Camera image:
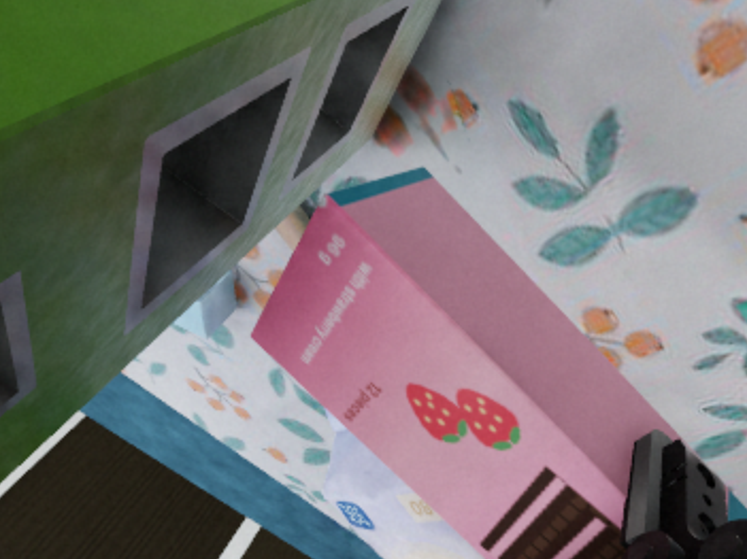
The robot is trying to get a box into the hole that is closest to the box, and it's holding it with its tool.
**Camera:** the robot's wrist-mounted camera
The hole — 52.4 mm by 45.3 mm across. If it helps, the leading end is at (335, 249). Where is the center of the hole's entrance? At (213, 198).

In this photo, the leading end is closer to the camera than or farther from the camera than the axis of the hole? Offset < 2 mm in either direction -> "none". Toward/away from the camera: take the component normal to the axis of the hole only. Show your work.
Leading end at (335, 249), hole at (213, 198)
Gap along the axis ≈ 28.5 mm
Pushed straight in, it lands at (238, 176)
Its miss has a component of 8.8 px farther from the camera
Scale that way ≈ 1.35 px/mm
Offset = 8.8 / 1.35 = 6.5 mm
So: farther

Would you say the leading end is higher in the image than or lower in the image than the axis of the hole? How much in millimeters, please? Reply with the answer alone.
8.1 mm higher

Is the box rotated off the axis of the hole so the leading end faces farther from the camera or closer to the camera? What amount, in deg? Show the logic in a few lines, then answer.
If it were straight, the box would be seen about 84° from end-on
It's seen about 72° from end-on
Its rear end leans 84 - 72 = 12° closer to the camera, so its leading end points farther from the camera
So: 12 degrees farther

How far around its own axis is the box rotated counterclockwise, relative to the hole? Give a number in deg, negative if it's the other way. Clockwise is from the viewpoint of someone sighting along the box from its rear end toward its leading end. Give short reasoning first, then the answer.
Across its leading end, its midline runs from (300, 308) to (379, 174)
Matched to the hole, that would run from (308, 303) to (370, 177)
So it's rolled about 8° clockwise
So: -8

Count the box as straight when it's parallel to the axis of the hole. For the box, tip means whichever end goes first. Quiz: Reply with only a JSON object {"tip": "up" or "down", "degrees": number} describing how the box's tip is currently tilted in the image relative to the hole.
{"tip": "up", "degrees": 9}

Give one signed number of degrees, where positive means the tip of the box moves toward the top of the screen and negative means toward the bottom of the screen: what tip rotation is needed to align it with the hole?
-9

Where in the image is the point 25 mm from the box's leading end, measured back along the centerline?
(401, 315)
